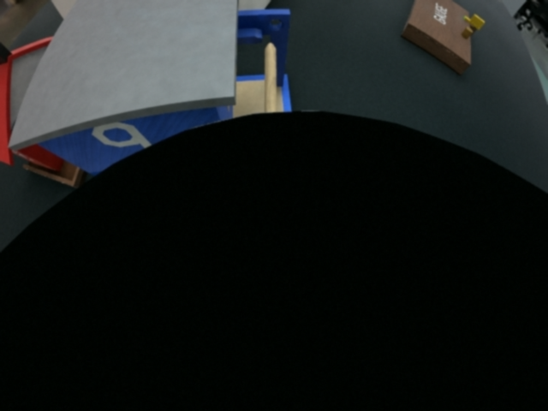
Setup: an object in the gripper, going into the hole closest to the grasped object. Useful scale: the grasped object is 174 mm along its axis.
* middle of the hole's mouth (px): (275, 25)
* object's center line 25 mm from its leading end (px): (270, 71)
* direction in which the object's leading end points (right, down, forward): [0.00, -1.00, 0.00]
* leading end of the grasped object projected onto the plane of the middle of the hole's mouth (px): (268, 27)

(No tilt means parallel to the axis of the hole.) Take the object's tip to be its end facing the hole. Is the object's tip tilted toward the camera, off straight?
Yes.

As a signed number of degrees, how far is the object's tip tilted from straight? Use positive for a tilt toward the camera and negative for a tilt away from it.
+10°

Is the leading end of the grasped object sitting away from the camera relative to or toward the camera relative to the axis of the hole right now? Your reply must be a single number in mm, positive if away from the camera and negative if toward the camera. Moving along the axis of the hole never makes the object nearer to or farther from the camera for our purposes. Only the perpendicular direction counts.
1.5

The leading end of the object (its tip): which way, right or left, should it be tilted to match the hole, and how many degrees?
Left, 4°

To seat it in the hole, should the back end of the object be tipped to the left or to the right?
right
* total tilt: 11°
